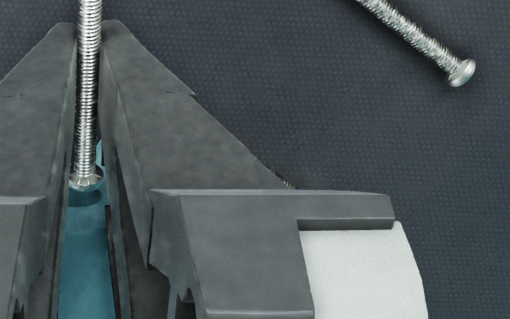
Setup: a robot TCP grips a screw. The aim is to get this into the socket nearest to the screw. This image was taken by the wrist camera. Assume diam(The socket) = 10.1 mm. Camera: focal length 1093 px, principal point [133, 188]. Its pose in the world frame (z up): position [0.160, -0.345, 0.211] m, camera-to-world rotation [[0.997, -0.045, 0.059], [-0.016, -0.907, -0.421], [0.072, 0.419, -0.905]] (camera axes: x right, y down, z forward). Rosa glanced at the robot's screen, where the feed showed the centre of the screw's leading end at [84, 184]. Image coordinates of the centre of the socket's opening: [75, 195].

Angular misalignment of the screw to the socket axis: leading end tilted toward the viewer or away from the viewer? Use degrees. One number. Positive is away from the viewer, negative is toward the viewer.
14
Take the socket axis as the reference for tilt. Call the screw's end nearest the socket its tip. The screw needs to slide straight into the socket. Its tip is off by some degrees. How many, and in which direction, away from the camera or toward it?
14 degrees, away from the camera.
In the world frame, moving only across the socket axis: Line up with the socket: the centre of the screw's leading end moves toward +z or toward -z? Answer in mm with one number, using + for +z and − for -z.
-0.4
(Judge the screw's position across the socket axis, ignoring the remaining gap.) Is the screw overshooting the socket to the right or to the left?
right
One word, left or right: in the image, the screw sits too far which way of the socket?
right
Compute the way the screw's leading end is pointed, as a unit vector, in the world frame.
[-0.05, -0.97, -0.25]
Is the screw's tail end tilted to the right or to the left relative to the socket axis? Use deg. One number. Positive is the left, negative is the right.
0
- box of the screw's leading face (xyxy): [65, 172, 103, 196]
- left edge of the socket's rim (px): [47, 194]
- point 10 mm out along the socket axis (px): [76, 145]
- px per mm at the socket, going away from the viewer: 2.3
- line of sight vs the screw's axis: 51°
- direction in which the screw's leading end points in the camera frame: [-0.05, 0.78, 0.63]
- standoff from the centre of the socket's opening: 2.4 mm
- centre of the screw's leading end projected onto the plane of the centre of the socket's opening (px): [83, 196]
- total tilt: 14°
